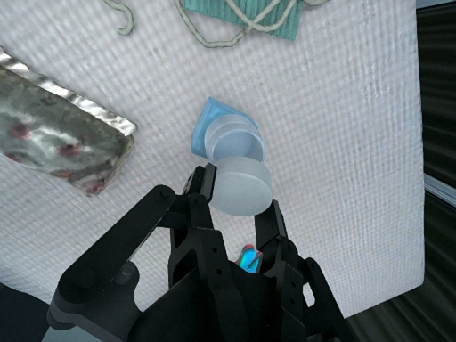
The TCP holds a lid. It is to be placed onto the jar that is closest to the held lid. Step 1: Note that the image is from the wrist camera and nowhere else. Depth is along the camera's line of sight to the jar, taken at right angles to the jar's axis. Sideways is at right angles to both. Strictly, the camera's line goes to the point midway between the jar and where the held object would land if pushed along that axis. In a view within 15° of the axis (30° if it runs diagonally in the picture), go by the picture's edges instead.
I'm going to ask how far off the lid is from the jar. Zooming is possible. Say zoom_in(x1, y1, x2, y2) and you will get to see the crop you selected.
zoom_in(140, 90, 300, 250)
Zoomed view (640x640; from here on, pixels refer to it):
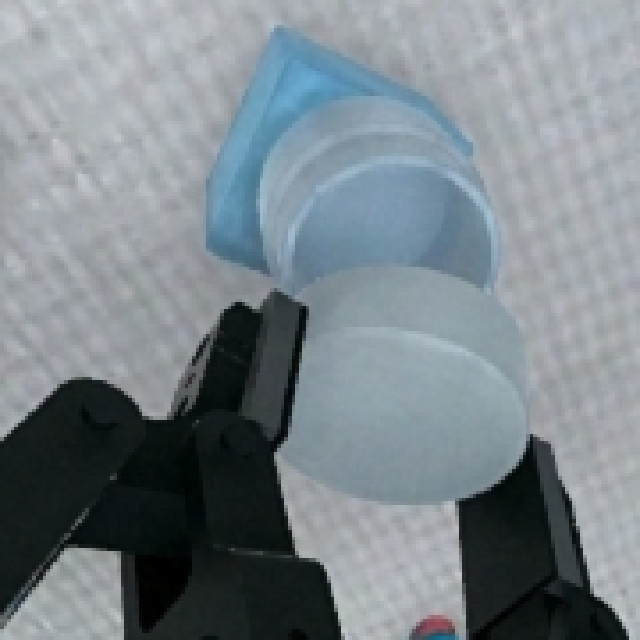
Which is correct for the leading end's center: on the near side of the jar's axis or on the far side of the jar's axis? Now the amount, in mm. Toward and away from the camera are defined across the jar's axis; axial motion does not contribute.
far side, 14.8 mm
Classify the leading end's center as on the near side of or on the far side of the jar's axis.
far side
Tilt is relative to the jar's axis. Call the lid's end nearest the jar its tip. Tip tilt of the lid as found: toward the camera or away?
As found, the tip is tilted 10° toward the camera.
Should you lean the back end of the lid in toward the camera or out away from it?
toward
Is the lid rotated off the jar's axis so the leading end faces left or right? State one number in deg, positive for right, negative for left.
21
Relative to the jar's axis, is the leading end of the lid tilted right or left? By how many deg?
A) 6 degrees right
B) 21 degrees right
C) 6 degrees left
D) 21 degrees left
B
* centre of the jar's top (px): [393, 265]
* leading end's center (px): [400, 358]
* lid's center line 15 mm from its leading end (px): [392, 416]
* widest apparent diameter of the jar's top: 227 px
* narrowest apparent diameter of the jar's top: 202 px
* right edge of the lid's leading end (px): [527, 340]
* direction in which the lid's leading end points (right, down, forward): [0.15, -0.69, 0.71]
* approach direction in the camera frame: [-0.14, -0.46, 0.88]
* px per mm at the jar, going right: 5.0
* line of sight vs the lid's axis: 47 degrees
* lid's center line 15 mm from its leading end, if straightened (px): [416, 398]
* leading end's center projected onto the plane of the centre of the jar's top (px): [391, 335]
